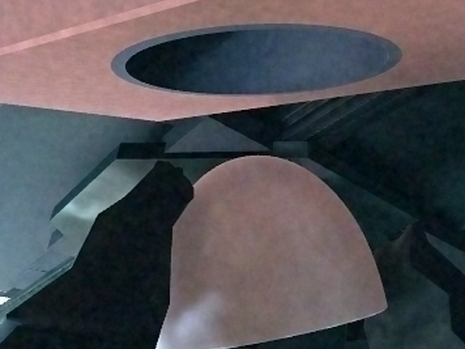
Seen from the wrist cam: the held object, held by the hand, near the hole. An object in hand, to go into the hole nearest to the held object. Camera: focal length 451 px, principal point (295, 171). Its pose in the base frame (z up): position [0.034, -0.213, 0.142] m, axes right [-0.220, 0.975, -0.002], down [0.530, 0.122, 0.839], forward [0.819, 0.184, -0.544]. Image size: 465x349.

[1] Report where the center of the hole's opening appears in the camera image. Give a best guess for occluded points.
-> (259, 70)

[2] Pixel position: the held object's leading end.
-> (246, 159)

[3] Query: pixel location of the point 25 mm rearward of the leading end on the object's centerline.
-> (269, 303)

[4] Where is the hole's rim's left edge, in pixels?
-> (130, 75)

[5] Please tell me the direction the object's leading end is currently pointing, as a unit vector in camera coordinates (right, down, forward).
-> [-0.18, -0.95, 0.24]

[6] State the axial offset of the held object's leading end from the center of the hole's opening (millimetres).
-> 13.3 mm

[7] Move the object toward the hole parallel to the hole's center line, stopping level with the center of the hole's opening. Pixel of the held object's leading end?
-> (242, 86)

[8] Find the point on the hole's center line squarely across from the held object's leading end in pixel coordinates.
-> (264, 156)

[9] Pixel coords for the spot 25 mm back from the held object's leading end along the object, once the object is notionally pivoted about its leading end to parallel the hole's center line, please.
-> (254, 299)

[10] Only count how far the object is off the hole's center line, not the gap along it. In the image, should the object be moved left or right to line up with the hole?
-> Right

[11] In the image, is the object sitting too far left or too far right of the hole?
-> Left

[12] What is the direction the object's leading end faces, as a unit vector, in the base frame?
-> [-0.27, -0.25, -0.93]

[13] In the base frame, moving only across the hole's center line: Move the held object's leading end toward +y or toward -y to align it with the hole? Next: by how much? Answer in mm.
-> +y, 1.9 mm

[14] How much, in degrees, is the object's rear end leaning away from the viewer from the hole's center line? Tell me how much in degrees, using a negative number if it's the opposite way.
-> -14

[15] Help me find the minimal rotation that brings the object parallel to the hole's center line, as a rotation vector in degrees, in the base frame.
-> [3, 15, -5]

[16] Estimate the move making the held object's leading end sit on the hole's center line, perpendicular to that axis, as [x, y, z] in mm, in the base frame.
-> [-9.9, 1.9, 5.6]

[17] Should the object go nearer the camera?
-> Yes
